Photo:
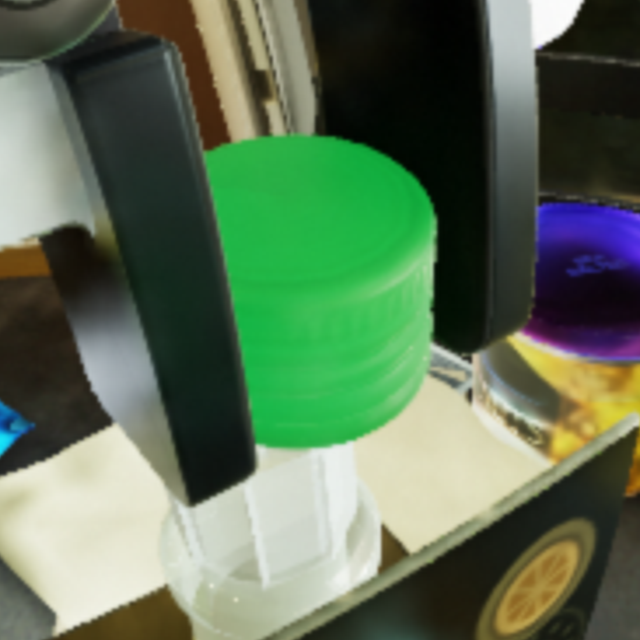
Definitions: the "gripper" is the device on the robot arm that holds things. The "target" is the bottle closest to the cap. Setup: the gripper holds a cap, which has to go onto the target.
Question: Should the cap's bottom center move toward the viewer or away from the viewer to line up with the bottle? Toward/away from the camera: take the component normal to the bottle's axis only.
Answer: toward

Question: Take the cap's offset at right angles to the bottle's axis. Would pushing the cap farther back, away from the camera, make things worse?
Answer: Yes

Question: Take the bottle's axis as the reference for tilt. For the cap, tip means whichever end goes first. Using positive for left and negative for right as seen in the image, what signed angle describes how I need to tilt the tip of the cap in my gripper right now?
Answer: -4°

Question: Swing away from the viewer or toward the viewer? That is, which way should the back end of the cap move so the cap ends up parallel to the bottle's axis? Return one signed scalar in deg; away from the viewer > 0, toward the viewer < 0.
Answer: 9

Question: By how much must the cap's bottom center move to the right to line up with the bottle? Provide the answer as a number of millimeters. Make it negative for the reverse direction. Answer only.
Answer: -6.0

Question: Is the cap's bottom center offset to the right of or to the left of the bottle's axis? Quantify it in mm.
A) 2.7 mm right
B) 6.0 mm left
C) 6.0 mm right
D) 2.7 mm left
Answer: C
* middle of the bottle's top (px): [245, 414]
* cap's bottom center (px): [297, 357]
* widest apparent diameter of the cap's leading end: 256 px
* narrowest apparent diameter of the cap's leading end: 185 px
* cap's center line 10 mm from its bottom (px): [291, 276]
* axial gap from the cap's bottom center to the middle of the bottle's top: 3.6 mm
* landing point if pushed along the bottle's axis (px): [302, 386]
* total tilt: 9°
